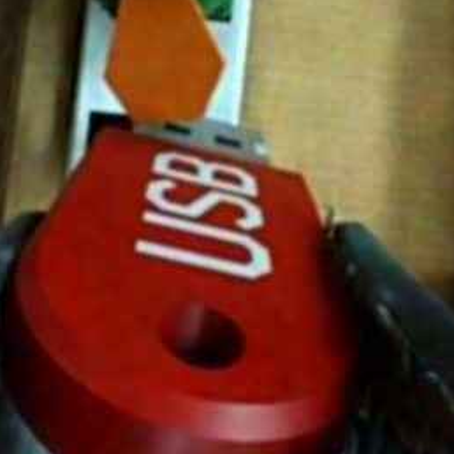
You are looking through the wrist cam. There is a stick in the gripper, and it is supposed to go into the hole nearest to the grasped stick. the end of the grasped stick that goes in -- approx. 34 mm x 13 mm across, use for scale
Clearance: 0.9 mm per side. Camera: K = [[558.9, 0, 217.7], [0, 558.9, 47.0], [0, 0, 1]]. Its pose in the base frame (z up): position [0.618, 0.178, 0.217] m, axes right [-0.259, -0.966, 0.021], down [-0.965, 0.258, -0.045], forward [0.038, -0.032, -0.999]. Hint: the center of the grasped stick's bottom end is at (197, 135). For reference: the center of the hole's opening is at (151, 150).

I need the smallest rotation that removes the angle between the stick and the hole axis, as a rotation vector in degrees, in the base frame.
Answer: [4, 12, 0]

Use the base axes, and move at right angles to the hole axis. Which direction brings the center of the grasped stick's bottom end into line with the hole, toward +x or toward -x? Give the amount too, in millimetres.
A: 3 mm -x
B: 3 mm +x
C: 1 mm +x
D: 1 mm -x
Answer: A

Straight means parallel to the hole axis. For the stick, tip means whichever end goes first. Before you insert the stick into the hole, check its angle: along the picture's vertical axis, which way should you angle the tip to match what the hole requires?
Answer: Down

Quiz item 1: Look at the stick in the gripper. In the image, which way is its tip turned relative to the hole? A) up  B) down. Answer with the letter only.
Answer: A

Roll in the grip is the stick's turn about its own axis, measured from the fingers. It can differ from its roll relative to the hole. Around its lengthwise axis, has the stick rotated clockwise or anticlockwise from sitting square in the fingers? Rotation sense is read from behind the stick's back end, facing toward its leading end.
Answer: Clockwise

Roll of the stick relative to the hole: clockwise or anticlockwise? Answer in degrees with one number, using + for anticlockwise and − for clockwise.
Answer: -9

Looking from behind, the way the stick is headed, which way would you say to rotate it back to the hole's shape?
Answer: Counterclockwise.

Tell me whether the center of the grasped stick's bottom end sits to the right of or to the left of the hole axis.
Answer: Right

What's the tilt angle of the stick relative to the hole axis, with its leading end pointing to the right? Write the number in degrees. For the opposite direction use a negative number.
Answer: 1

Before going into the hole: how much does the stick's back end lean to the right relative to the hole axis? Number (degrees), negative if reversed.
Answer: -1

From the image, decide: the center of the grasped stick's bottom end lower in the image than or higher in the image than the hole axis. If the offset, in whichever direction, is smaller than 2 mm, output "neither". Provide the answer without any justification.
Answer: Higher
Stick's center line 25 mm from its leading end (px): (195, 170)
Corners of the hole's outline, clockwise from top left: (94, 116), (214, 128), (208, 184), (88, 172)
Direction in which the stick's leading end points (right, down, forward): [-0.01, -0.17, 0.98]
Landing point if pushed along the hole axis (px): (199, 127)
